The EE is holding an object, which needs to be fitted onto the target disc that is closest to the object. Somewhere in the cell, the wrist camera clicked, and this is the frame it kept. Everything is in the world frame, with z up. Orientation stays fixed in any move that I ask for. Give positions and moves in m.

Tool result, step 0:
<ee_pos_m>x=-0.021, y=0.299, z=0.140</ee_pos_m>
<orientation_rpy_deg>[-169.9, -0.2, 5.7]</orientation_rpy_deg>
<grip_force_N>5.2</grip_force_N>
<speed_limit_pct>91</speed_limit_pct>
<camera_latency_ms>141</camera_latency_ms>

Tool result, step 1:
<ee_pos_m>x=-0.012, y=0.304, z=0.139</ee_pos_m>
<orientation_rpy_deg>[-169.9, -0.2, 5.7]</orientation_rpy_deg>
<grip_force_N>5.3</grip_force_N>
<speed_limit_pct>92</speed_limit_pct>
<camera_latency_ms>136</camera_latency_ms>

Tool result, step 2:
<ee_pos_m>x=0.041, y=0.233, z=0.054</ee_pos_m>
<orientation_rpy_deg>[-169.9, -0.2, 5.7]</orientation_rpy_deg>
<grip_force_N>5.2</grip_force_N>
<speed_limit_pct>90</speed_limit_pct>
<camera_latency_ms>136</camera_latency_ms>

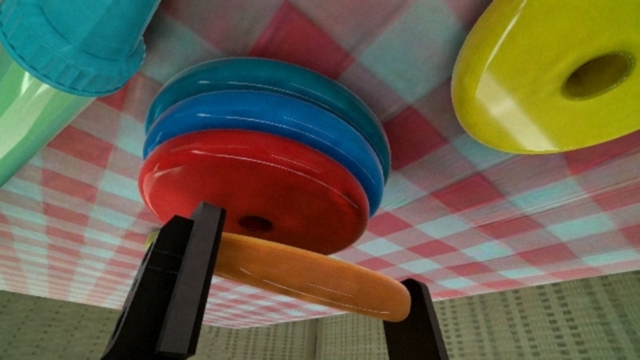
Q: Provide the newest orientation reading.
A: [-169.9, -0.2, 5.7]
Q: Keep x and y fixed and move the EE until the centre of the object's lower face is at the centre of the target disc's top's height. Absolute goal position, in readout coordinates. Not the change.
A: x=0.041, y=0.233, z=0.040
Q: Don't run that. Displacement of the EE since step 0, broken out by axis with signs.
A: x=0.062, y=-0.066, z=-0.086
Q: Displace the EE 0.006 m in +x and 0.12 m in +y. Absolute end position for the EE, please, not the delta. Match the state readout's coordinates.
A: x=0.047, y=0.353, z=0.054
